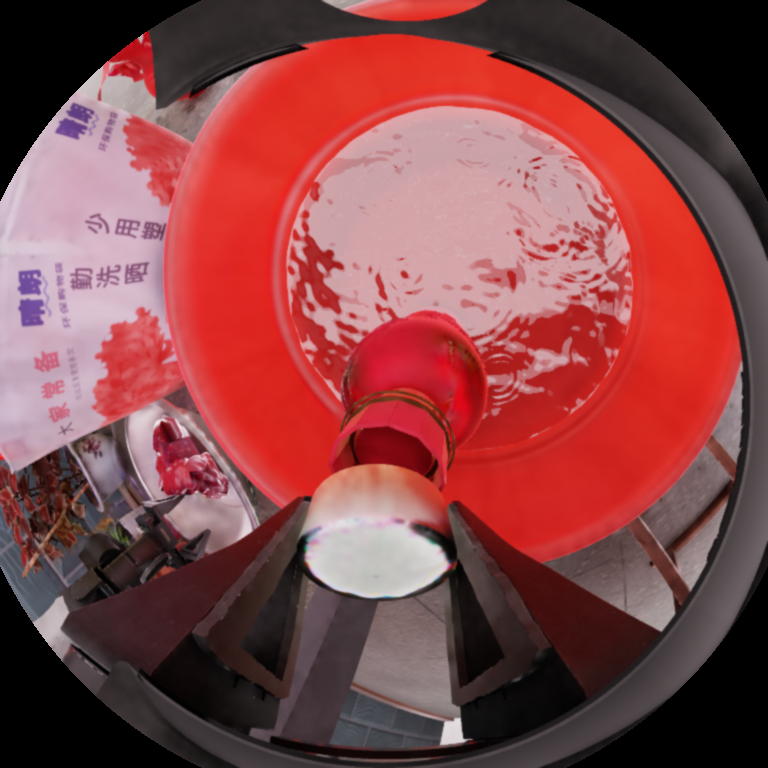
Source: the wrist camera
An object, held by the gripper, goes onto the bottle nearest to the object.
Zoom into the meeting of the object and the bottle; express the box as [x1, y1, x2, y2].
[230, 340, 520, 630]
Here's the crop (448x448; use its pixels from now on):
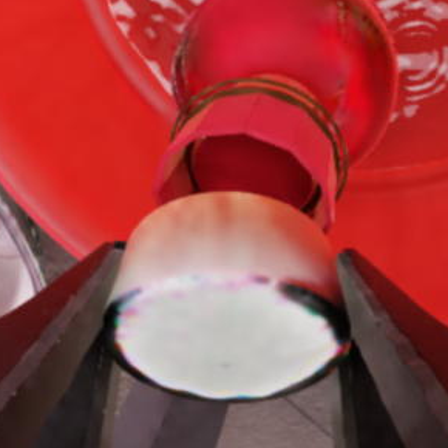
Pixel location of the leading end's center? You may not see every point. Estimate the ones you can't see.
[228, 270]
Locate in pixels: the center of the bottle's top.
[239, 209]
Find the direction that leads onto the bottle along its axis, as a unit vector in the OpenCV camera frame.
[0.23, -0.32, 0.92]
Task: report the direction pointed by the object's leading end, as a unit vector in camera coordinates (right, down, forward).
[0.02, -0.37, 0.93]
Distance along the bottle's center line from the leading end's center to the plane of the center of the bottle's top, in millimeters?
7 mm
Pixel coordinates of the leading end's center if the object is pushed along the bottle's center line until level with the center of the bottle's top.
[235, 250]
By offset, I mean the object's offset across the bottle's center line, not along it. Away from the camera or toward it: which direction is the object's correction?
Toward the camera.
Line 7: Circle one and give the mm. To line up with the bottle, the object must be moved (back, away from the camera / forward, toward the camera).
Forward, toward the camera, 12 mm
